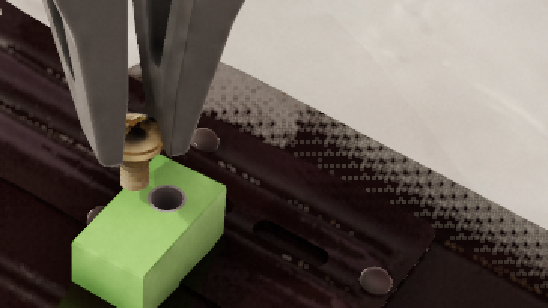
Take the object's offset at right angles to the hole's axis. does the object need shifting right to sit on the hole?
yes
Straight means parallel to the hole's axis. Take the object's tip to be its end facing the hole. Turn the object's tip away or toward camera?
away
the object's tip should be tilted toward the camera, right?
no
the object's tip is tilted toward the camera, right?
yes
